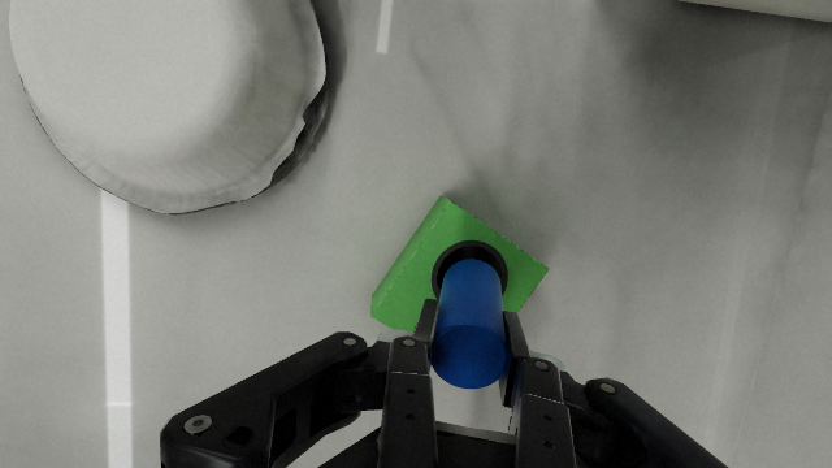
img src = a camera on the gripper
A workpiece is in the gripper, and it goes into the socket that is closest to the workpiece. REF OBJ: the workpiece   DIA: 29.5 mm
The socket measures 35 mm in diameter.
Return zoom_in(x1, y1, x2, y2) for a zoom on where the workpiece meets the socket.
zoom_in(390, 180, 580, 370)
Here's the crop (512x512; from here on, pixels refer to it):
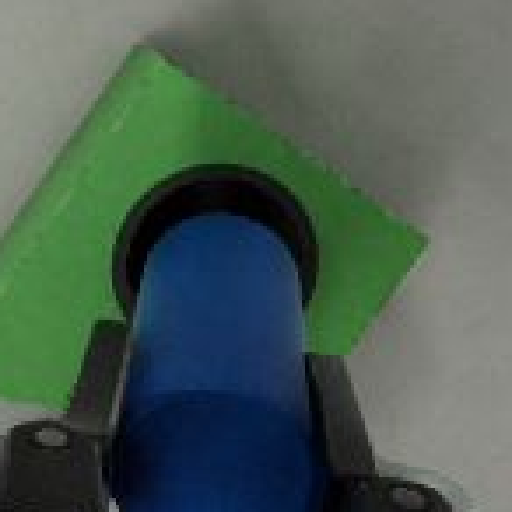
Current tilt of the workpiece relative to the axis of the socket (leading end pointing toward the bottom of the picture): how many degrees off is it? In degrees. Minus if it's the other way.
-9
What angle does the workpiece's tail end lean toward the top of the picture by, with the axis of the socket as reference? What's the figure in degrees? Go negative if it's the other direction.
-9
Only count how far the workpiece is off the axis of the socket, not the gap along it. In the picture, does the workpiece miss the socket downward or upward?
It misses downward in the picture.
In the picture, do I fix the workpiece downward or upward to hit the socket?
Fix it upward in the picture.
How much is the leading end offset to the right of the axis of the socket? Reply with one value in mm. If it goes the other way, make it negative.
0.0
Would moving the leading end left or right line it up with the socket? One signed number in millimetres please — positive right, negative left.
0.0
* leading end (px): (220, 282)
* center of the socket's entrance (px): (215, 265)
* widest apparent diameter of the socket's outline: 179 px
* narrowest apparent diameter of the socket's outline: 168 px
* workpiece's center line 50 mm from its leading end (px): (212, 433)
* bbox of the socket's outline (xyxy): [127, 178, 302, 349]
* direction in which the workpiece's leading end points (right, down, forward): [0.15, -0.33, 0.93]
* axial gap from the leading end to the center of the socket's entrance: 4.3 mm
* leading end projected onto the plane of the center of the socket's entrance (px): (215, 275)
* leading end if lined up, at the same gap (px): (220, 271)
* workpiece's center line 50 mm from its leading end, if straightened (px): (297, 384)
